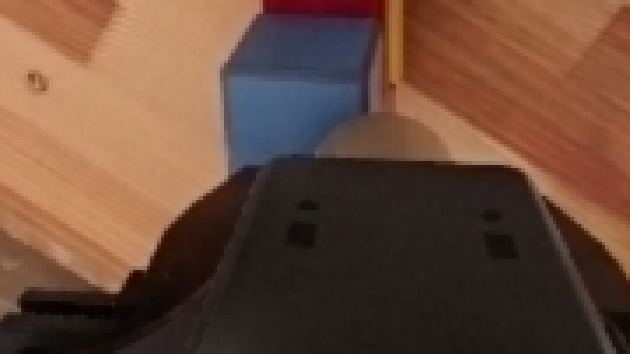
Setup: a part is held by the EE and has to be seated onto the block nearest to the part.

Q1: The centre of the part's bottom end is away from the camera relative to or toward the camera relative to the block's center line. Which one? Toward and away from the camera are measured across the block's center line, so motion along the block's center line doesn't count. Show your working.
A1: Leading end at (383, 184), block at (294, 137)
Gap along the axis ≈ 4.0 mm
Pushed straight on, it lands at (385, 171)
Its miss has a component of 5.9 px away from the camera
Scale that way ≈ 4.28 px/mm
Offset = 5.9 / 4.28 = 1.4 mm
Answer: Away
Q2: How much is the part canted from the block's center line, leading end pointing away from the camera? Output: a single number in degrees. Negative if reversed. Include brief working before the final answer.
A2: If it were straight, the part would be seen about 36° from end-on
It's seen about 23° from end-on
Its rear end leans 36 - 23 = 13° toward the camera, so its leading end points away from the camera
Answer: 13
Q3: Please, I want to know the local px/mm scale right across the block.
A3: 4.9
